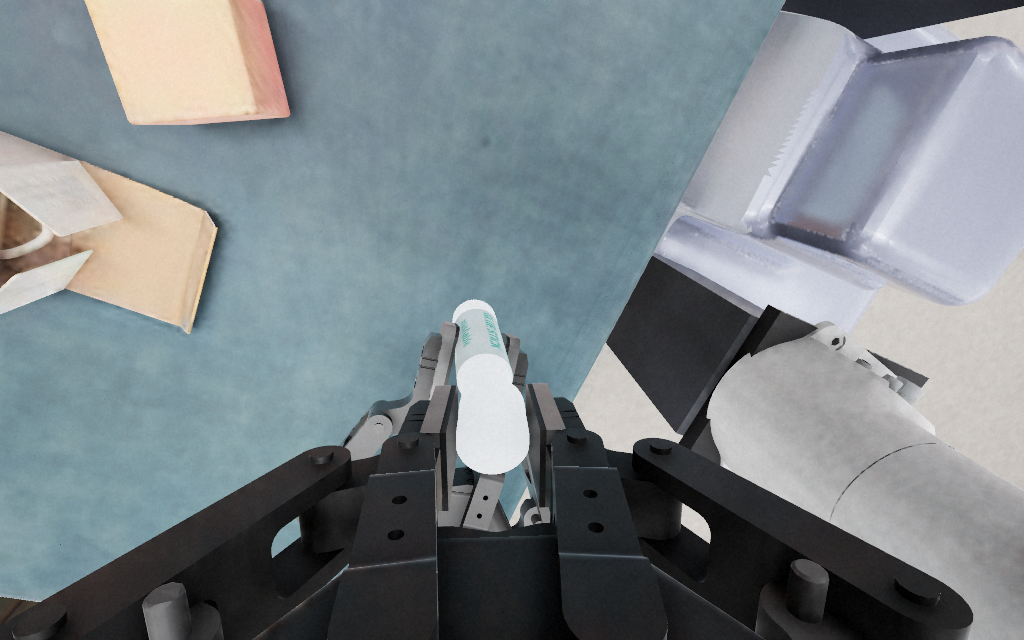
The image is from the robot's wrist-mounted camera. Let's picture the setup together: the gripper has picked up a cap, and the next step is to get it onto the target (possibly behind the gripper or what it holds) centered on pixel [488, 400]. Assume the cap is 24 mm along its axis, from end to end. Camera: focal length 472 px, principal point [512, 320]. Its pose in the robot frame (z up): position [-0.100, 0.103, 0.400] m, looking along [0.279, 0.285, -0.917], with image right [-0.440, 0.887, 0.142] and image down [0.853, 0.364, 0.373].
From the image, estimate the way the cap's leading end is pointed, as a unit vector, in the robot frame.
[0.05, 0.12, -0.99]
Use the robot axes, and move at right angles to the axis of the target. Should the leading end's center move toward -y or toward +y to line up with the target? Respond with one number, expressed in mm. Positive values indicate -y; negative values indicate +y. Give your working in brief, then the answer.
Move to the right ≈ -0.6 mm, along [-0.57, 0.82, 0.00]
Move away from the viewer ≈ 1.7 mm, along [0.82, 0.57, 0.00]
y: -0.6 × 0.82 + 1.7 × 0.57 = 0.5 mm
So: -0.5
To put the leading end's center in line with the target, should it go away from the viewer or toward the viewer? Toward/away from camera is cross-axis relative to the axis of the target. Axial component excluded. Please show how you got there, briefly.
Leading end at [492, 407], target at [488, 400]
Gap along the axis ≈ 7.7 mm
Pushed straight on, it lands at [489, 396]
Its miss has a component of 4.0 px toward the viewer
Scale that way ≈ 2.29 px/mm
Offset = 4.0 / 2.29 = 1.7 mm
So: away
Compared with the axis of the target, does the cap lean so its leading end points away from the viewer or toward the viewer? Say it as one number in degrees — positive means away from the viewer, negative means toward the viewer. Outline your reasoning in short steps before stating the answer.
If it were straight, the cap would be seen about 33° from end-on
It's seen about 27° from end-on
Its rear end leans 33 - 27 = 6° toward the viewer, so its leading end points away from the viewer
So: 6
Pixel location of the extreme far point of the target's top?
[493, 423]
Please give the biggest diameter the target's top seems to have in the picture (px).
54
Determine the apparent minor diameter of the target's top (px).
46
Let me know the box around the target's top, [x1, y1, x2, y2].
[461, 377, 515, 423]
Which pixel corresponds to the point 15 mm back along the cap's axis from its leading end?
[492, 428]
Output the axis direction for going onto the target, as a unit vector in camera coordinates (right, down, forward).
[-0.14, -0.37, 0.92]
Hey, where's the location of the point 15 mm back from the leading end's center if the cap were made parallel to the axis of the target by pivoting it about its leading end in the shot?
[496, 432]
